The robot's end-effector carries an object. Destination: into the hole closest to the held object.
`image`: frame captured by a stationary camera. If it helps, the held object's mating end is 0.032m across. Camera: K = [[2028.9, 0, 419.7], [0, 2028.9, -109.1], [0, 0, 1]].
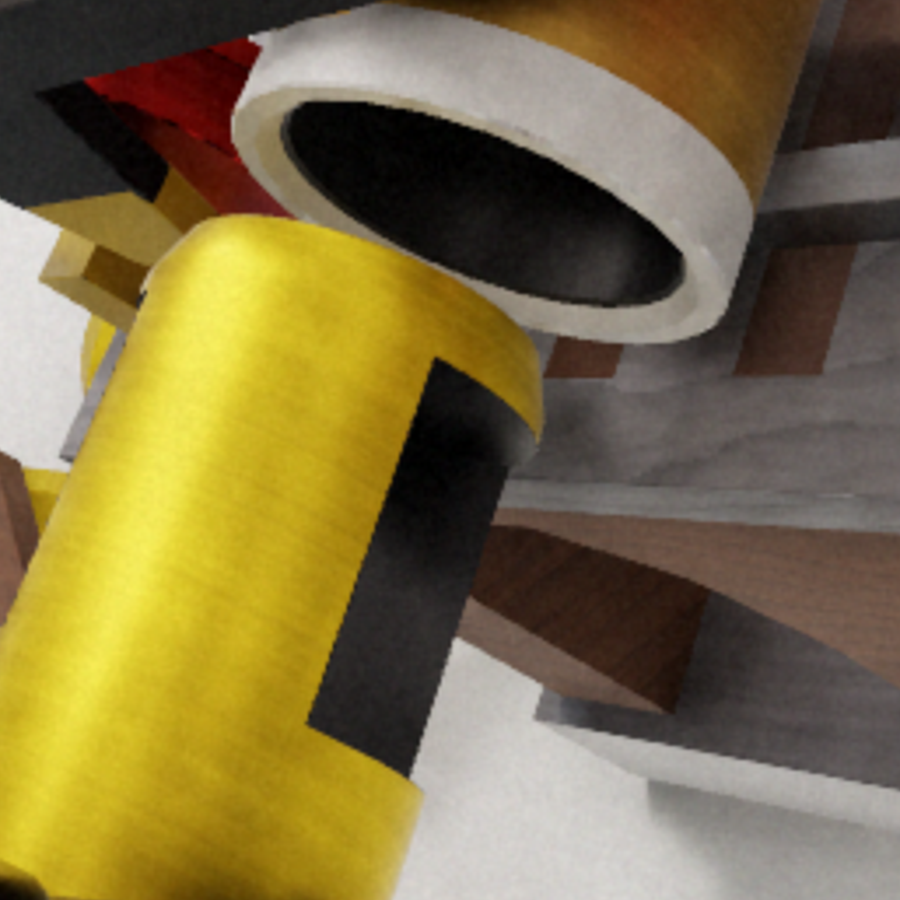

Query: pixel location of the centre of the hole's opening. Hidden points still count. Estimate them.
(471, 218)
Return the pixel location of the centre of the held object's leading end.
(363, 301)
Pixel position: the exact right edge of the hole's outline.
(683, 301)
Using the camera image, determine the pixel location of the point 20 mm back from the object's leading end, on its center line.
(268, 554)
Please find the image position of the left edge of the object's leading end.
(183, 233)
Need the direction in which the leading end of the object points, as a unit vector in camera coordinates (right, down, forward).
[0.33, -0.81, 0.48]
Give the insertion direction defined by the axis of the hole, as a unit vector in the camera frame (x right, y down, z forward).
[0.34, -0.82, 0.46]
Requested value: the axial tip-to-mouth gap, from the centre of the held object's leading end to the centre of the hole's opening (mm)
9
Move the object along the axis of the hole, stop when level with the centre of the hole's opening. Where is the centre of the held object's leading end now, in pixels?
(402, 200)
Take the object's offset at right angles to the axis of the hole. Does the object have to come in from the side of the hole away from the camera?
Yes
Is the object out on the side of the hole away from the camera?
Yes
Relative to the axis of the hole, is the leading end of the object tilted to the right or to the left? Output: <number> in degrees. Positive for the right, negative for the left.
-1
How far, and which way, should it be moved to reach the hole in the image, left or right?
6 mm right
